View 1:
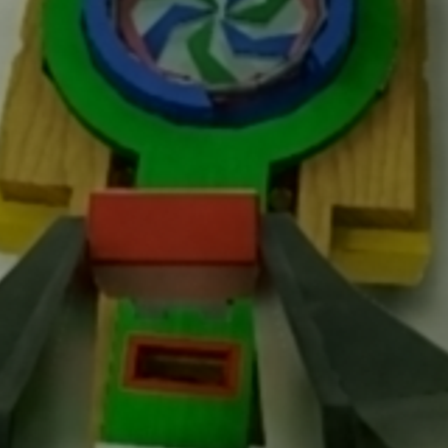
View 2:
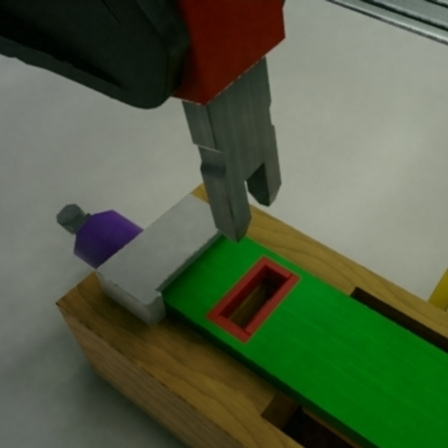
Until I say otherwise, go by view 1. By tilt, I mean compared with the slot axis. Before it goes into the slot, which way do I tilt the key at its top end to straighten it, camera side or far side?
Far side
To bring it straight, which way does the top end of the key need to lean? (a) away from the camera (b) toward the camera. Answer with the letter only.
a
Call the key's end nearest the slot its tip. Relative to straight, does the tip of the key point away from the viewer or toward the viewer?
away
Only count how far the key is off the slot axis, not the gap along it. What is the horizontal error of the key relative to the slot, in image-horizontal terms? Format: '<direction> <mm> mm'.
right 1.6 mm
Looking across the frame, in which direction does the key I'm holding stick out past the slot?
To the right.
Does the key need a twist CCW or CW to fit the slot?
It needs a 4.7° twist CW.
